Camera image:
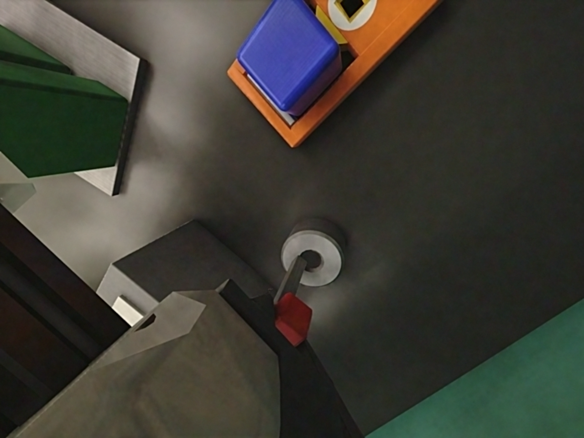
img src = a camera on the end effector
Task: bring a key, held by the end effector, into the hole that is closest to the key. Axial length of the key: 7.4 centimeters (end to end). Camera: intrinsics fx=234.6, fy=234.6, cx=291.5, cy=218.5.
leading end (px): [299, 261]
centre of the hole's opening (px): [311, 261]
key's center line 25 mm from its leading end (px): [290, 283]
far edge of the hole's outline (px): [307, 270]
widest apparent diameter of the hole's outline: 24 px
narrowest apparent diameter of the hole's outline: 21 px
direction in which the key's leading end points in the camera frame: [0.24, -0.35, 0.91]
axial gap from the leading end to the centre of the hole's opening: 2 mm
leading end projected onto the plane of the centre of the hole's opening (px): [300, 260]
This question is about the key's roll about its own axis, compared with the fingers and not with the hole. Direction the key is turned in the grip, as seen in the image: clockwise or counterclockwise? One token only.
counterclockwise
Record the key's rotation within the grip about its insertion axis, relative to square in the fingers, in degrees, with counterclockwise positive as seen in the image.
+12.3°
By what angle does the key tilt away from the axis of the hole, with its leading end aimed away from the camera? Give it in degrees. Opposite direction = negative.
-1.3
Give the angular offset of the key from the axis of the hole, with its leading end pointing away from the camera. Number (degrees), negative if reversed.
-1.3
